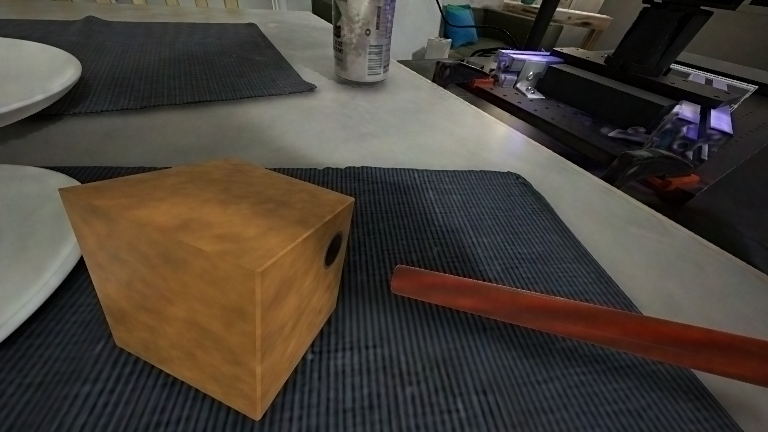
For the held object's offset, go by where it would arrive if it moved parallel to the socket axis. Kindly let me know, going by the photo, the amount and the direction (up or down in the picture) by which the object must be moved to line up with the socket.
Up, 1.4 mm
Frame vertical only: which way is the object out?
Toward the bottom
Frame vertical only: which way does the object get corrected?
Toward the top
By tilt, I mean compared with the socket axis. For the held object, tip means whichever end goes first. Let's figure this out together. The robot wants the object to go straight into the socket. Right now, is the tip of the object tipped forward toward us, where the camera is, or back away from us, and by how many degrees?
Back away from us, 13 degrees.
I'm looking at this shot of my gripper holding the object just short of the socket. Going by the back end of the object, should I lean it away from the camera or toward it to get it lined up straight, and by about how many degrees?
Away from the camera, 13°
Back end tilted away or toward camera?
toward
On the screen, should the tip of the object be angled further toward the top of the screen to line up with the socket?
Yes
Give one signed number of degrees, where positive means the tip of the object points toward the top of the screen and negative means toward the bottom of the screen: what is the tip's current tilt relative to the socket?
-7
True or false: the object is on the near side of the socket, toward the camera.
True
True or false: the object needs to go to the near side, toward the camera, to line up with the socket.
False
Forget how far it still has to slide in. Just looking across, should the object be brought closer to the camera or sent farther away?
farther away
